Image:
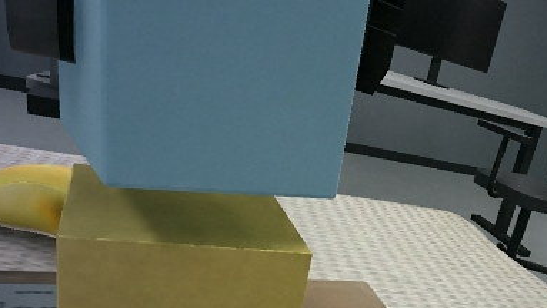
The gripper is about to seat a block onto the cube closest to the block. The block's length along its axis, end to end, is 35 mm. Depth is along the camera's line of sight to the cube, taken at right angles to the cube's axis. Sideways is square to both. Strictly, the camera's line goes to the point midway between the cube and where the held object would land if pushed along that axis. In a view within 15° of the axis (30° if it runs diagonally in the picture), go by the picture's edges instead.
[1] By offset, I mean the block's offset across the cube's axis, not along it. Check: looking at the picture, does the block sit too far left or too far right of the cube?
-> Too far right

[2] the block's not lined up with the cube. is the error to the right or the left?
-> to the right

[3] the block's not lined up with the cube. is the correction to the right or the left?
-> to the left

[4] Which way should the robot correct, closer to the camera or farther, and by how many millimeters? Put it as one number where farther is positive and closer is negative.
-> +1.9 mm
